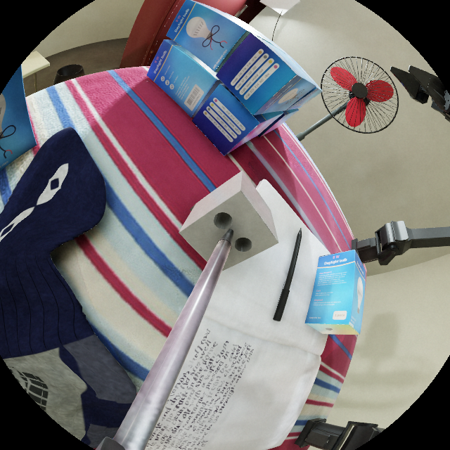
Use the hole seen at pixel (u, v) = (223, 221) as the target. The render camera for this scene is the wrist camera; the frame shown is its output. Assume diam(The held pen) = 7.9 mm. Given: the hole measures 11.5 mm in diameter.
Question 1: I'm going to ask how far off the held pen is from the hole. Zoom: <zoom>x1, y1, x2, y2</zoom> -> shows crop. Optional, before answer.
<zoom>190, 210, 290, 310</zoom>
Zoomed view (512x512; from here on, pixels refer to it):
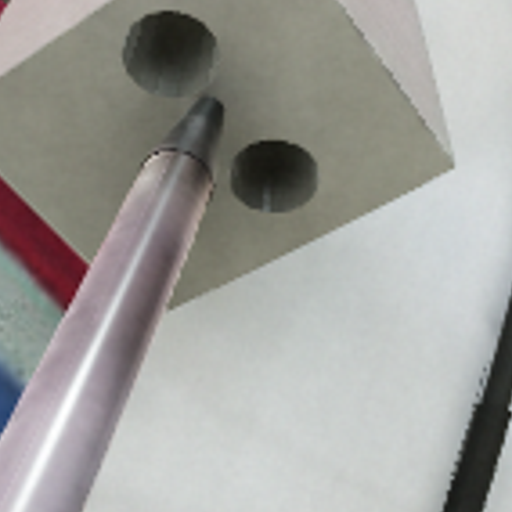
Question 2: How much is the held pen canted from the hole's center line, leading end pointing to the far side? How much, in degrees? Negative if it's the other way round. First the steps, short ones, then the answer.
If it were straight, the held pen would be seen about 33° from end-on
It's seen about 30° from end-on
Its back end leans 33 - 30 = 3° to the near side, so its leading end points to the far side
So: 3
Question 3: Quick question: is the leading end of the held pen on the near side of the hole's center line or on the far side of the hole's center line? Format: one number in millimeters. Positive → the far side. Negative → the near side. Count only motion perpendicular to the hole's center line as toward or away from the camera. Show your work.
Leading end at (210, 107), hole at (170, 55)
Gap along the axis ≈ 1.0 mm
Pushed straight in, it lands at (210, 102)
Its miss has a component of 38.1 px to the far side
Scale that way ≈ 7.3 px/mm
Offset = 38.1 / 7.3 = 5.2 mm
So: 5.2
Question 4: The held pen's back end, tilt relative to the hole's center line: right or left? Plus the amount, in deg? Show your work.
Leading end at (210, 107)
50 mm back along its center line: (69, 413)
If it were straight, that would be at (154, 460)
The difference has a component of 91.7 px left
At about 13.44 px/mm, that's 91.7 / 13.44 = 6.8 mm
Its back end leans asin(6.8 / 50) = 8° that way, so its leading end points right
So: Left, 8°
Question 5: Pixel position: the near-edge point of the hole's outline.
(178, 11)
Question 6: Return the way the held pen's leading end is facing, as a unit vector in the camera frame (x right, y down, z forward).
[0.23, -0.42, 0.88]
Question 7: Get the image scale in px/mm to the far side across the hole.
7.5
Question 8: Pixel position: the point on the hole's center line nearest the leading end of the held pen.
(169, 60)
